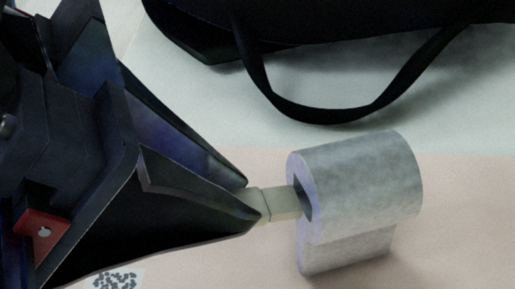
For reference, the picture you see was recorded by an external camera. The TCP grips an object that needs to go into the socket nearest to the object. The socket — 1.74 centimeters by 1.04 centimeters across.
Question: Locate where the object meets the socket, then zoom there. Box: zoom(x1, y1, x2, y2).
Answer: zoom(240, 150, 340, 250)
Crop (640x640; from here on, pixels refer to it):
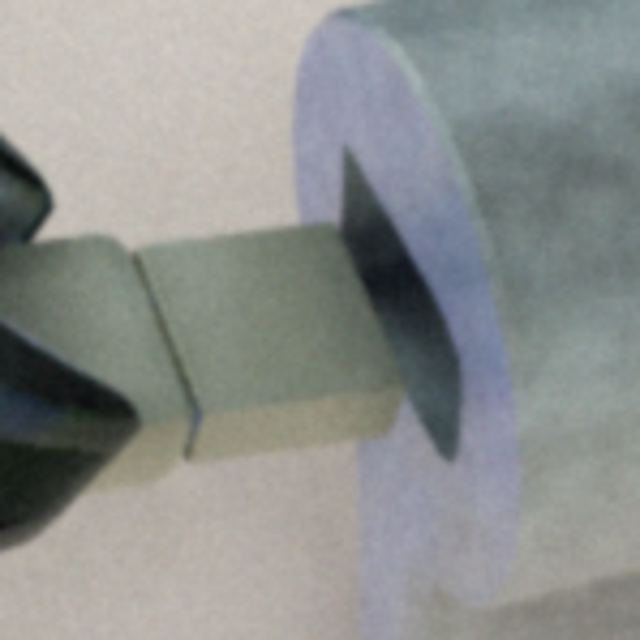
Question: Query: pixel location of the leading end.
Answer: (364, 326)
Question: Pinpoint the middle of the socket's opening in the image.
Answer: (399, 309)
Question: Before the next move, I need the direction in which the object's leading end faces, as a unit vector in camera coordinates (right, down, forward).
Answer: [0.94, -0.10, 0.33]
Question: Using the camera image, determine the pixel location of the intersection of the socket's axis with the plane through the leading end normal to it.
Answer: (359, 319)
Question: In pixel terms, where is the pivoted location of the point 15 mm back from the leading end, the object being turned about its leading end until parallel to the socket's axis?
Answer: (102, 392)
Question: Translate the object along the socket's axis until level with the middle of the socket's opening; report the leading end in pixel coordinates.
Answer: (405, 316)
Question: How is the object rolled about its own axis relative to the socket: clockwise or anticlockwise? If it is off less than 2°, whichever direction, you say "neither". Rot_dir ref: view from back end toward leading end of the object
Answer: Clockwise
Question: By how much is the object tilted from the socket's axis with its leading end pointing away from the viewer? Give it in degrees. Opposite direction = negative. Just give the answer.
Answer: 6
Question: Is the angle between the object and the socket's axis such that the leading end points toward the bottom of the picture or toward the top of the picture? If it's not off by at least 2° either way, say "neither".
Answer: Down
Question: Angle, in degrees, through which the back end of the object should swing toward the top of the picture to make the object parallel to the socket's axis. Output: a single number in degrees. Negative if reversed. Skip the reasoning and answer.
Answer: -6
